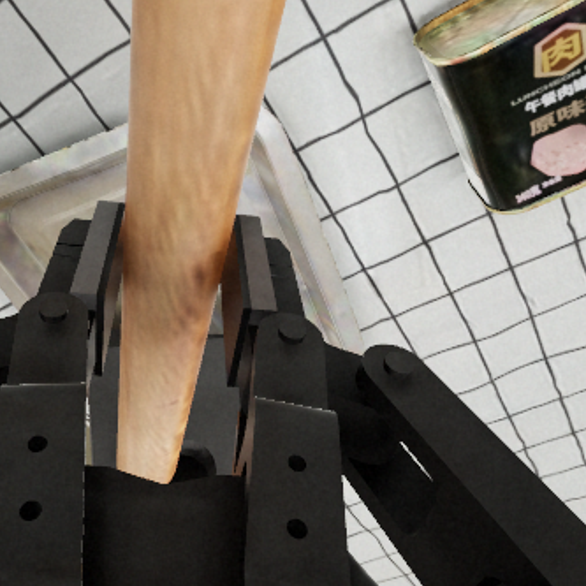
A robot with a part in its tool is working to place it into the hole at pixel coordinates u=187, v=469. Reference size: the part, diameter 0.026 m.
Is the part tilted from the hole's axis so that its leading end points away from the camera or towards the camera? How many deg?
Away, 1°

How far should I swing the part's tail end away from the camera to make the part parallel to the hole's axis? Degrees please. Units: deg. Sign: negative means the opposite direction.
+1

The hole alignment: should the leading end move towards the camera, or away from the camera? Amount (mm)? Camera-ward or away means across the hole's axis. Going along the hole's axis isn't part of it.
Away, 7 mm

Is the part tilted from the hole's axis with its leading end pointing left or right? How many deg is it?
Right, 1°
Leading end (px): (146, 461)
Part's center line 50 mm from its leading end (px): (153, 413)
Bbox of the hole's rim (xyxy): [157, 439, 216, 500]
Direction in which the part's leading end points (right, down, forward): [-0.11, 0.66, 0.75]
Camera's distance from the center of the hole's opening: 28.9 cm
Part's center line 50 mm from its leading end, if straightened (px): (156, 413)
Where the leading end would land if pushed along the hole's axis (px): (144, 472)
